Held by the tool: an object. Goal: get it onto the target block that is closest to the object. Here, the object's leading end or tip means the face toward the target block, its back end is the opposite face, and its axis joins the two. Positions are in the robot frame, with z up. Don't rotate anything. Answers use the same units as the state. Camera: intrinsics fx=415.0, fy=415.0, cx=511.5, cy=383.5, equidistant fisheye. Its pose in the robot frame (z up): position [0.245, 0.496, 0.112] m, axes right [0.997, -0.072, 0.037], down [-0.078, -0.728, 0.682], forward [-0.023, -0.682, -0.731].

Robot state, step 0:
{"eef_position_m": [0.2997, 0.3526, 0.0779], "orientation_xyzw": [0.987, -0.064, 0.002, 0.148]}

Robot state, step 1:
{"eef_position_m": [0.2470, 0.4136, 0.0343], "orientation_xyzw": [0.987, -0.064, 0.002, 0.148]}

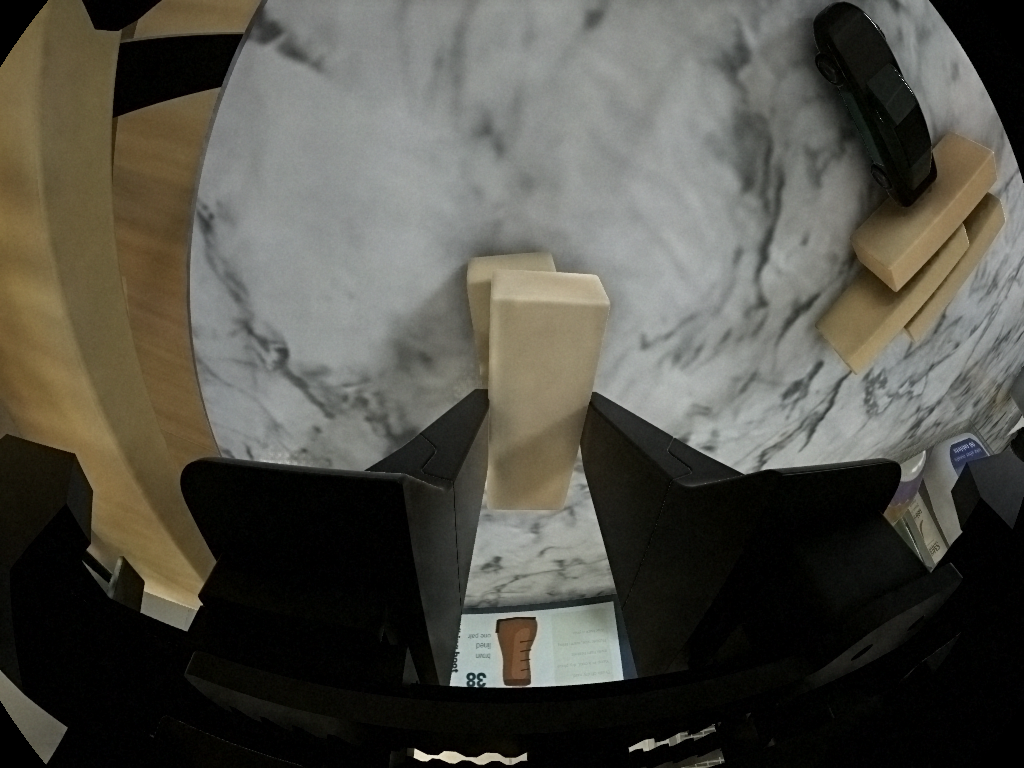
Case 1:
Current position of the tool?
[0.2470, 0.4136, 0.0343]
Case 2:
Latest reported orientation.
[0.987, -0.064, 0.002, 0.148]
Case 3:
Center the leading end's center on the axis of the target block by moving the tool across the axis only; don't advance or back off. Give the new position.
[0.2436, 0.4069, 0.0343]
